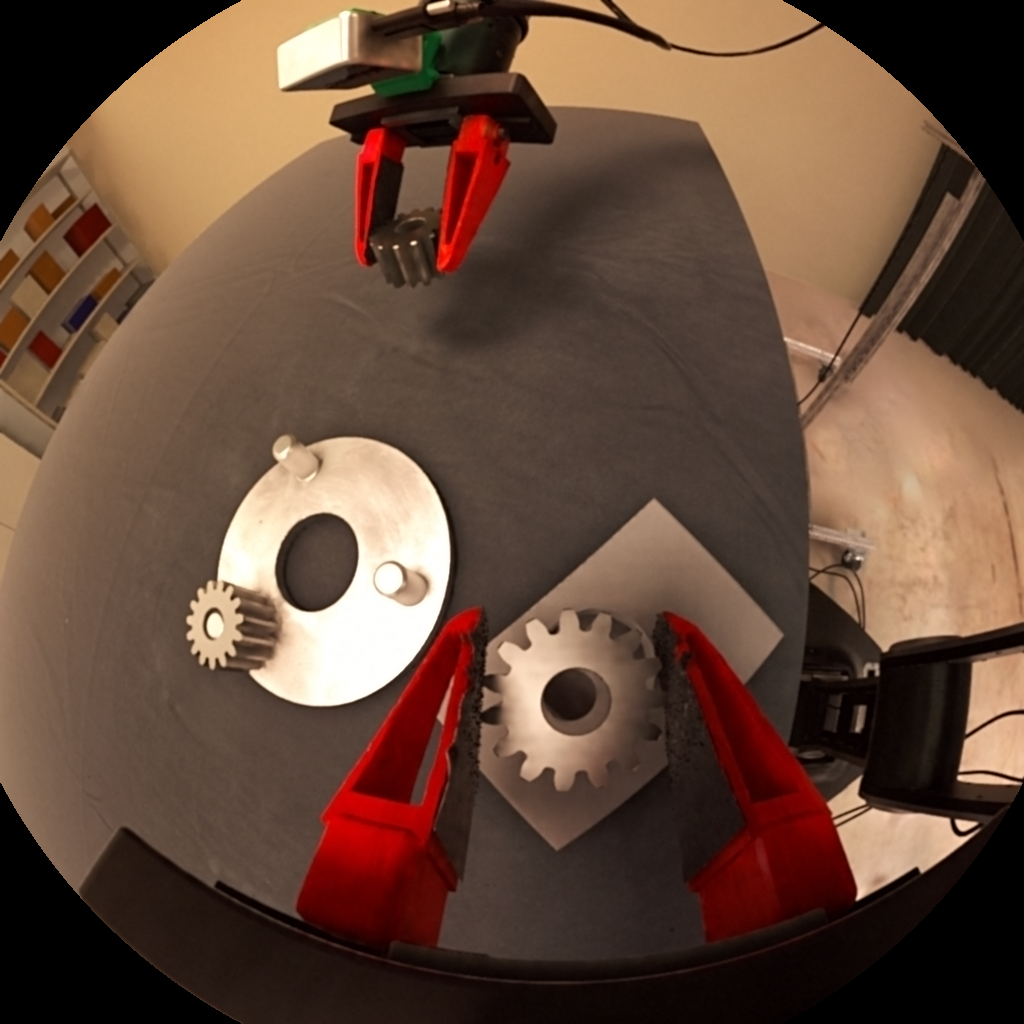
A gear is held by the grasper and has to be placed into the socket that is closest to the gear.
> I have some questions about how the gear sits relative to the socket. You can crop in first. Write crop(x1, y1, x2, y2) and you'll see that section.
crop(410, 560, 740, 890)
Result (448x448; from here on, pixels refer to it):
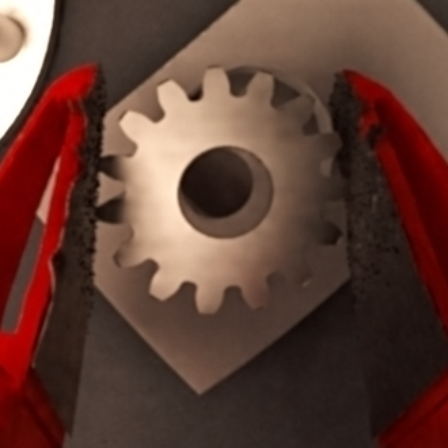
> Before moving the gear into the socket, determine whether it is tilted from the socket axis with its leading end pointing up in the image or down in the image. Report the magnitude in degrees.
Down, 1.0°
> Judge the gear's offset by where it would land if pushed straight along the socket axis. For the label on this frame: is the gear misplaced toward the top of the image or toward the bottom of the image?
Bottom
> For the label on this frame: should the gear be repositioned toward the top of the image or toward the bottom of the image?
Top
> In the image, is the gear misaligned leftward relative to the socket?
Yes
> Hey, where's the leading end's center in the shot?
[216, 183]
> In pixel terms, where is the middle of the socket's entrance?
[251, 148]
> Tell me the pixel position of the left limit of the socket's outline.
[166, 151]
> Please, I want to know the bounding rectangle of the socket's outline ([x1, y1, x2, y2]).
[167, 66, 333, 231]
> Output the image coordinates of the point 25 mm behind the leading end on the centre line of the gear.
[225, 192]
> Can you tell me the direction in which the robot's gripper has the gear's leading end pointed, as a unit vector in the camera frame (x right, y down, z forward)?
[0.09, 0.39, 0.92]
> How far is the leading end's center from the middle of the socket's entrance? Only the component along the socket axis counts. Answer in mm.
Can't tell exactly when looking along the axis: roughly 19 to 35 mm. A look from the side would help.
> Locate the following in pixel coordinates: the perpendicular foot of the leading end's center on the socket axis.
[267, 150]
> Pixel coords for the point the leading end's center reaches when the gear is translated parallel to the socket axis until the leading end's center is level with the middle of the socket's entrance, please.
[212, 174]
